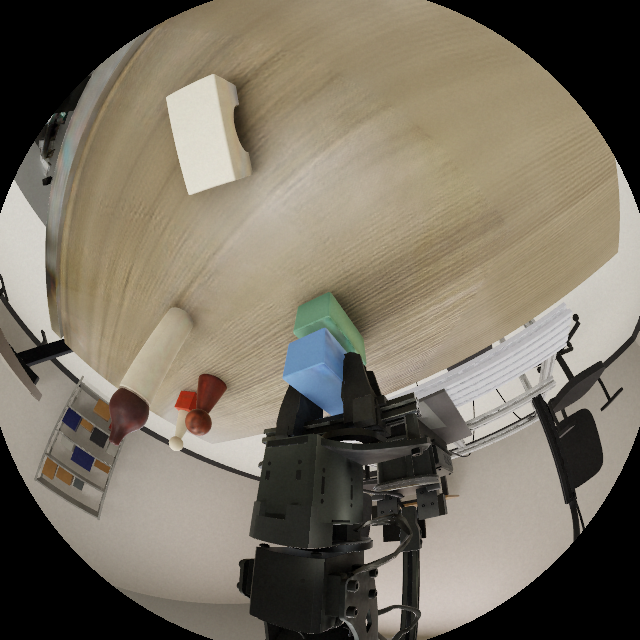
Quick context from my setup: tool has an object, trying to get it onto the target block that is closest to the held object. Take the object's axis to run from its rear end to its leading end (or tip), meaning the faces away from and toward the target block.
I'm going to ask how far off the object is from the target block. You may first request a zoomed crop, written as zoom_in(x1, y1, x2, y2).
zoom_in(260, 270, 410, 420)
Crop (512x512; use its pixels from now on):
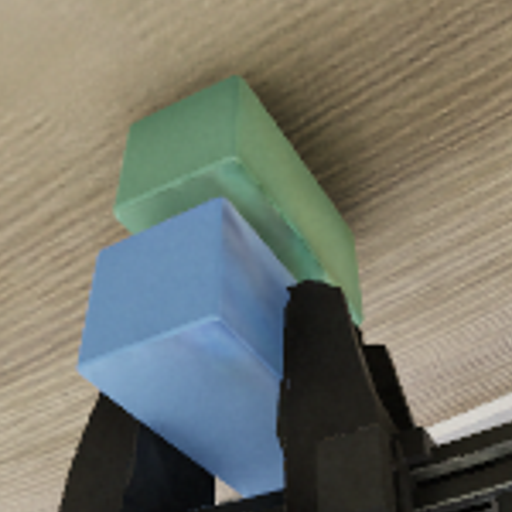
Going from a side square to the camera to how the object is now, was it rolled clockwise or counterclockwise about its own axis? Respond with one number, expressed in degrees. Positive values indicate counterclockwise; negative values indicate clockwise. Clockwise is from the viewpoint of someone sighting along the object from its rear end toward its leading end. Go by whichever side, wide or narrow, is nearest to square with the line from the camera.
31.8
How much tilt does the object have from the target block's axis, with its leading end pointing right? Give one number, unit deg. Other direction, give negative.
-0.2
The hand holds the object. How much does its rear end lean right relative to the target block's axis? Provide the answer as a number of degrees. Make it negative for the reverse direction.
0.2
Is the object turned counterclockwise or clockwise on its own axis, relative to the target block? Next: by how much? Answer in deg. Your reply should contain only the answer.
clockwise, 1.1°
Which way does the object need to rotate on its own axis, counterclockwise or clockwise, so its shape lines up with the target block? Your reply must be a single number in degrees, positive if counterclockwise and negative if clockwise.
1.1
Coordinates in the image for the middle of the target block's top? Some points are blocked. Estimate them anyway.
(246, 274)
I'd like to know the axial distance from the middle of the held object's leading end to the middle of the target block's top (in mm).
11 mm
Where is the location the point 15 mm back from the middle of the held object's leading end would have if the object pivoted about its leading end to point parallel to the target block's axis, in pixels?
(243, 374)
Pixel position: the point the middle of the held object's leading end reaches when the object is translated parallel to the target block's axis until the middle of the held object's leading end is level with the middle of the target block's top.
(245, 273)
